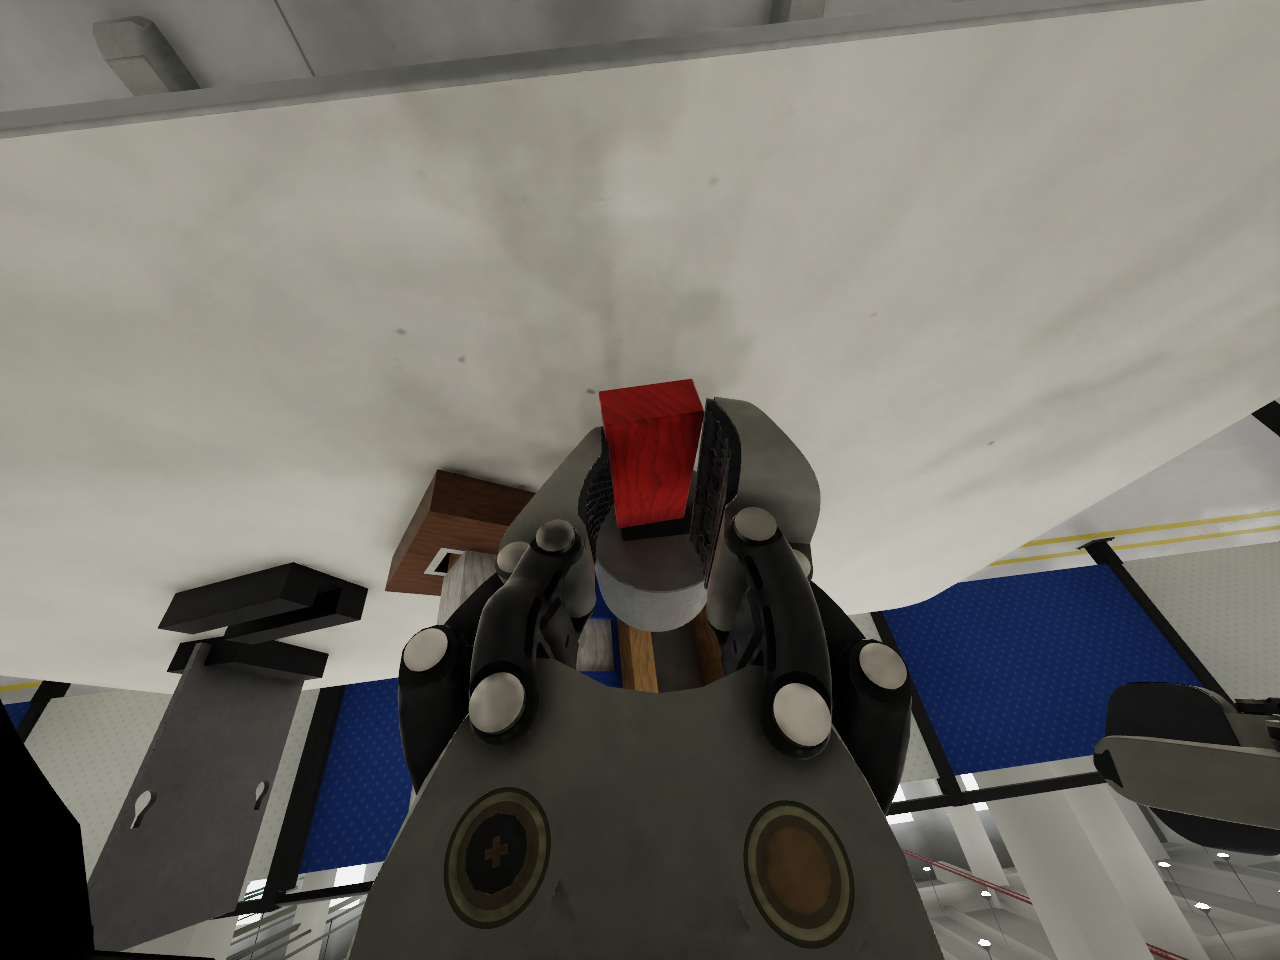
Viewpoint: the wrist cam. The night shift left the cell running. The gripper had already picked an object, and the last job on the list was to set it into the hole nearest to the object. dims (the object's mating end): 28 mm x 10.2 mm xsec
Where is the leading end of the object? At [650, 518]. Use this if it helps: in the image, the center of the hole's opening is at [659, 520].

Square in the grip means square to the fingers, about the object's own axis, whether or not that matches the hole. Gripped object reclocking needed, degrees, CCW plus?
-12°
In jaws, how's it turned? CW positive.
-12°
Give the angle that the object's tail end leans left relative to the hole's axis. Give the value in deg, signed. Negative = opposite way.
1
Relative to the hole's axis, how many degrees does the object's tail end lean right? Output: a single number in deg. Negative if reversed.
-1
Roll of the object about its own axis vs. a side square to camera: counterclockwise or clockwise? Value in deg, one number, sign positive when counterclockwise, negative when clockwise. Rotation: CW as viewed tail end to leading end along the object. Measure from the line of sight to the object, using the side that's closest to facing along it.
11
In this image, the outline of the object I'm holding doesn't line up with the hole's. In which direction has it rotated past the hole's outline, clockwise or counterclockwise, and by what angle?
Counterclockwise, 3°.
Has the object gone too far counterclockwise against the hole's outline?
Yes
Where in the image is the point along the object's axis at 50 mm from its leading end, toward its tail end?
[650, 441]
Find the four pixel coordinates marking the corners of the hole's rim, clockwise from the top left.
[618, 508], [694, 500], [701, 532], [621, 541]
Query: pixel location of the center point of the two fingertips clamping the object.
[654, 438]
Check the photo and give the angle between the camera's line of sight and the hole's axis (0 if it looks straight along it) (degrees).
28°
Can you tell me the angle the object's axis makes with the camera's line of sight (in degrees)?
29°
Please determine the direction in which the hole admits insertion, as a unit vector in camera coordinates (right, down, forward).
[0.00, 0.55, 0.83]
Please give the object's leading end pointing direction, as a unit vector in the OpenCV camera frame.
[0.02, 0.56, 0.83]
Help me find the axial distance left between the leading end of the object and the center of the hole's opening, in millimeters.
2 mm
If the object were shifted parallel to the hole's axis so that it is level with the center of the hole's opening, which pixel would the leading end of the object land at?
[650, 520]
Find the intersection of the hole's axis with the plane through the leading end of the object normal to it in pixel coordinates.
[659, 518]
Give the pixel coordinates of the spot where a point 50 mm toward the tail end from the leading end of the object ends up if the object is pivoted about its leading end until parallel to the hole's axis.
[653, 443]
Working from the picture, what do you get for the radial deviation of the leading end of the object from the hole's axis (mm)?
4 mm
